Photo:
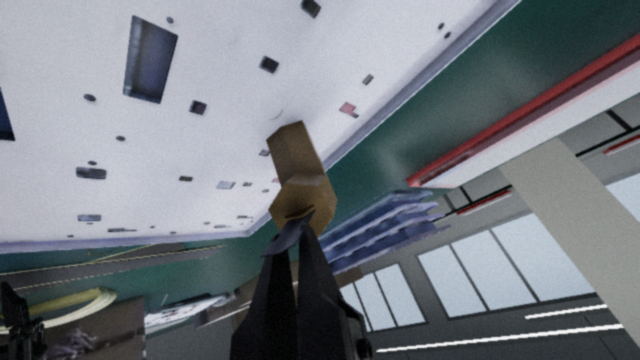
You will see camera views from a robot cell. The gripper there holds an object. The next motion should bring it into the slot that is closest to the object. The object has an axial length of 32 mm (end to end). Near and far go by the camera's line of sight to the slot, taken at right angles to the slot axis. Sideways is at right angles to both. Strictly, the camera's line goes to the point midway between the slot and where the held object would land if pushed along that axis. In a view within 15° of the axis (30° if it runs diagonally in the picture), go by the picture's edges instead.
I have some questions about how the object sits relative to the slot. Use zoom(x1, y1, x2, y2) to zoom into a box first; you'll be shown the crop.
zoom(240, 190, 340, 290)
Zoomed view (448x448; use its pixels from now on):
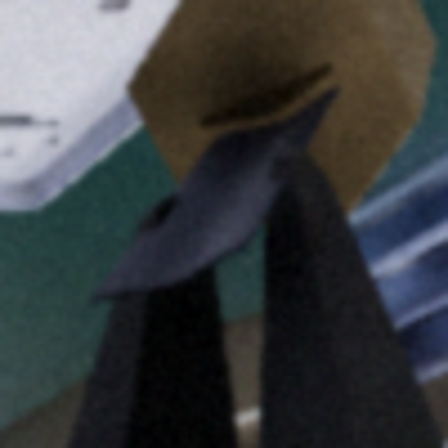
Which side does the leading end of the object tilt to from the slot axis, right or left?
right
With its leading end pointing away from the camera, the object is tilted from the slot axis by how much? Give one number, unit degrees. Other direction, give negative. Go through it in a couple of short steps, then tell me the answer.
Leading end at x=280, y=116
30 mm back along its center line: x=177, y=269
If it were straight, that would be at x=201, y=253
The difference has a component of 26.7 px farther from the camera
At about 11.18 px/mm, that's 26.7 / 11.18 = 2.4 mm
Its rear end leans asin(2.4 / 30) = 5° that way, so its leading end points closer to the camera
=> -5
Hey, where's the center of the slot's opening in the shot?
x=269, y=103
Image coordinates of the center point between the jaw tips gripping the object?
x=235, y=165
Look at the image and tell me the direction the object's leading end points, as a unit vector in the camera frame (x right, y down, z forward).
[0.20, -0.26, 0.95]
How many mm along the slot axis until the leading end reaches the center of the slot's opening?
2.1 mm
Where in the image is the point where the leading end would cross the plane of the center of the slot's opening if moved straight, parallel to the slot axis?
x=284, y=109
